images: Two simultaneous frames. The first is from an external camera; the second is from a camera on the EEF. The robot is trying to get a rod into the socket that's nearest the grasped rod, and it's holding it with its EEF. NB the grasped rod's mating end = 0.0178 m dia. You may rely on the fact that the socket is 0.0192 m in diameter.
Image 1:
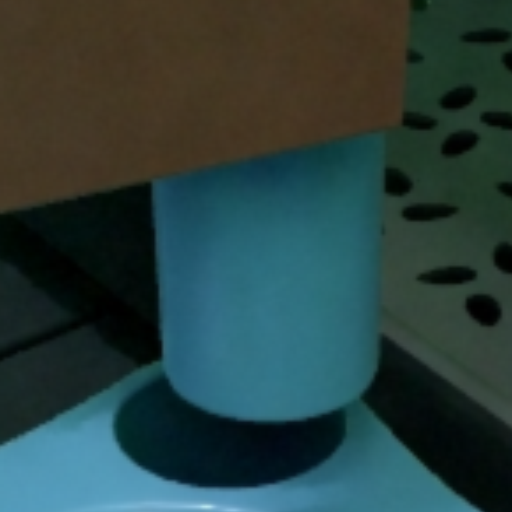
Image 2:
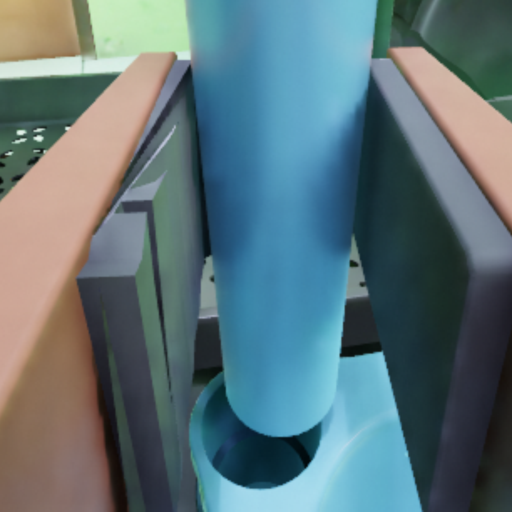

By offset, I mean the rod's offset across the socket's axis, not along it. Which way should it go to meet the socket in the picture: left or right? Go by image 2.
Left

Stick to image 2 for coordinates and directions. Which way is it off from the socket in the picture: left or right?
Right

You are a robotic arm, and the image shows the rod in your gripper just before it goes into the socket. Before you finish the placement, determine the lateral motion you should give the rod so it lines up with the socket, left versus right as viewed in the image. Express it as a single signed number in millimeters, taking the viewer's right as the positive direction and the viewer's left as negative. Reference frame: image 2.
-3.1 mm

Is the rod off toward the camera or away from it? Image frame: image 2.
away
